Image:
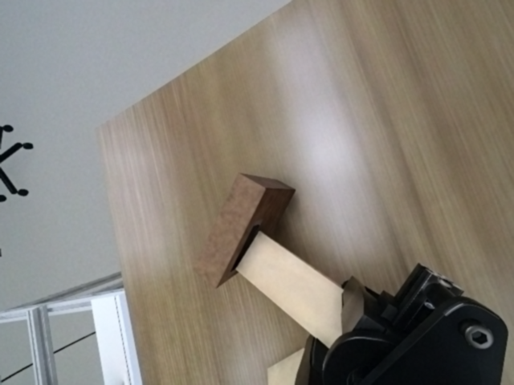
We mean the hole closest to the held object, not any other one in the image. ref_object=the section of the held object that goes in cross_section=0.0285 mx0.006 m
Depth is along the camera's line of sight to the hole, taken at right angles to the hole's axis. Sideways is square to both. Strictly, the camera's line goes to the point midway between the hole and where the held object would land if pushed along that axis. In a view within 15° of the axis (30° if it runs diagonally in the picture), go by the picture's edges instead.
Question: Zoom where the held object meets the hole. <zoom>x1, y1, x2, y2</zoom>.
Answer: <zoom>220, 170, 390, 340</zoom>
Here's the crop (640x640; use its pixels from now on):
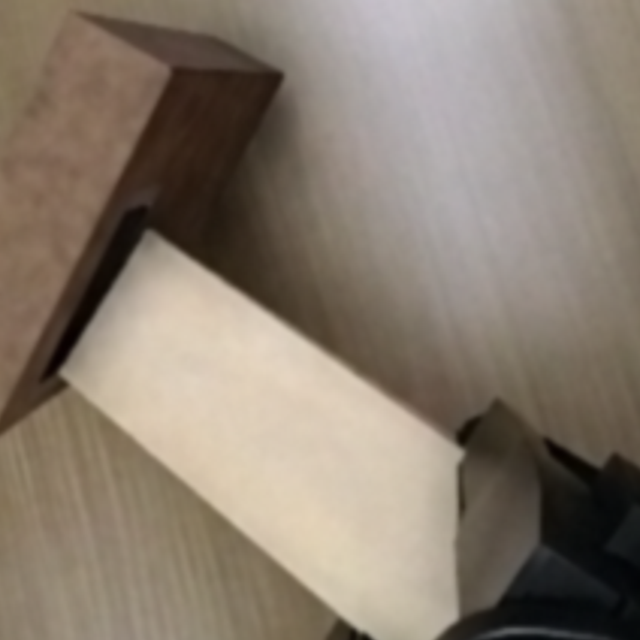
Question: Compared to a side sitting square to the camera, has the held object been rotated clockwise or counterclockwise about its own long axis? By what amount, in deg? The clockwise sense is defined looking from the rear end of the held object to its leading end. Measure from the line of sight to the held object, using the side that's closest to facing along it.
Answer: Counterclockwise, 9.7°
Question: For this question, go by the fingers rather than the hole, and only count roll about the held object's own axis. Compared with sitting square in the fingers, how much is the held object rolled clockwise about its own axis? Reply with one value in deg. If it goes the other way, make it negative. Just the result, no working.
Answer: 16.0
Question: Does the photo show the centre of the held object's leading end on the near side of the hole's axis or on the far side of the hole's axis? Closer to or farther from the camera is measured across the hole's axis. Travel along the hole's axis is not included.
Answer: Far side
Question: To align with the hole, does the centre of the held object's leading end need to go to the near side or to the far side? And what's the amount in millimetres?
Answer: Near side, 4.8 mm
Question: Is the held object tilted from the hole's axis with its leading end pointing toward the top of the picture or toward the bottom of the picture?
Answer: Up
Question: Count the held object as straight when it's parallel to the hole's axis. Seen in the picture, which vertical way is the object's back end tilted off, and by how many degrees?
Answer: Down, 1.8°
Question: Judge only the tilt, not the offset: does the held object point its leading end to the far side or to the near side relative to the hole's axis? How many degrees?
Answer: Far side, 2.6°
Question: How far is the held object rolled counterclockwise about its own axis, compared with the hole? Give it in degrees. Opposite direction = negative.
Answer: -16.4
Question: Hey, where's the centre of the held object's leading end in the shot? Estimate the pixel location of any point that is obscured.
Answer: (103,298)
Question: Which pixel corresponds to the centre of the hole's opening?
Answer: (95,292)
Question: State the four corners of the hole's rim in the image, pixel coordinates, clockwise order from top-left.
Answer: (125,211), (151,201), (68,364), (36,386)
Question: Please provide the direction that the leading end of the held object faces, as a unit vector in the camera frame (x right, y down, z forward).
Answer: [-0.79, -0.48, 0.39]
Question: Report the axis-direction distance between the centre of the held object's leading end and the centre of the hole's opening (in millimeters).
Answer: 0.6 mm
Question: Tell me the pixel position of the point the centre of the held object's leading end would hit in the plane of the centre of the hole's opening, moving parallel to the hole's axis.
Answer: (101,296)
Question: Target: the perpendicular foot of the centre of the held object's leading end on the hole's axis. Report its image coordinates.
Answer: (97,294)
